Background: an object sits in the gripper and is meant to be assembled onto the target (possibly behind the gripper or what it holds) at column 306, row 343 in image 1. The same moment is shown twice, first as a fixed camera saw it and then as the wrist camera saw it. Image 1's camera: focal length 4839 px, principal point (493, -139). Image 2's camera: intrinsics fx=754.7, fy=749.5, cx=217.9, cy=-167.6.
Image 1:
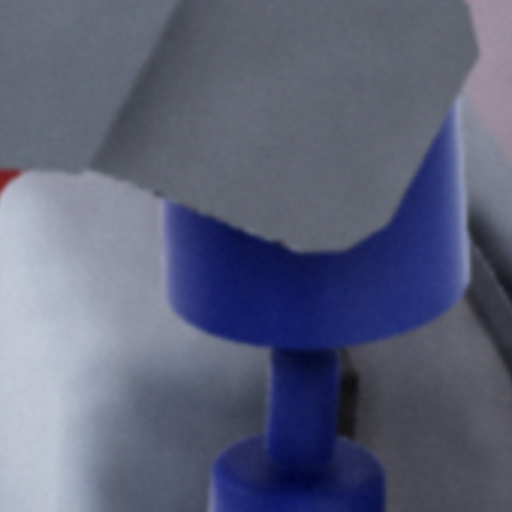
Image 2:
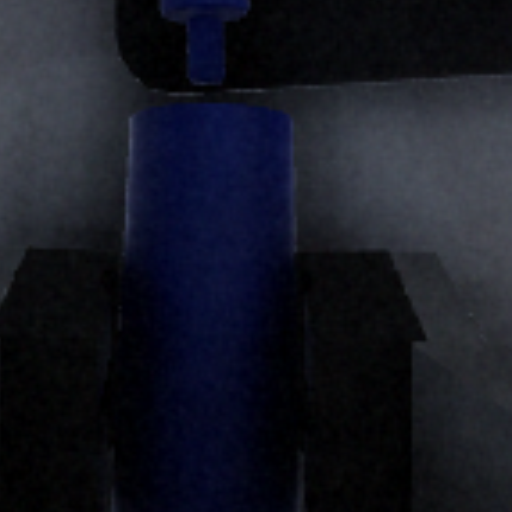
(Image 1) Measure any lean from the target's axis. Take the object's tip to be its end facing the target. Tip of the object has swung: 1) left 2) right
2
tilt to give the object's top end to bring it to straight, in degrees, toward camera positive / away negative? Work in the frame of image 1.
-5°
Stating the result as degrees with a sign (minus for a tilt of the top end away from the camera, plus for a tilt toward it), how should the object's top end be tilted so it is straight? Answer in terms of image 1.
-5°
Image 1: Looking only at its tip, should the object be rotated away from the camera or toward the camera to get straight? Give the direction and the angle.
Toward the camera, 5°
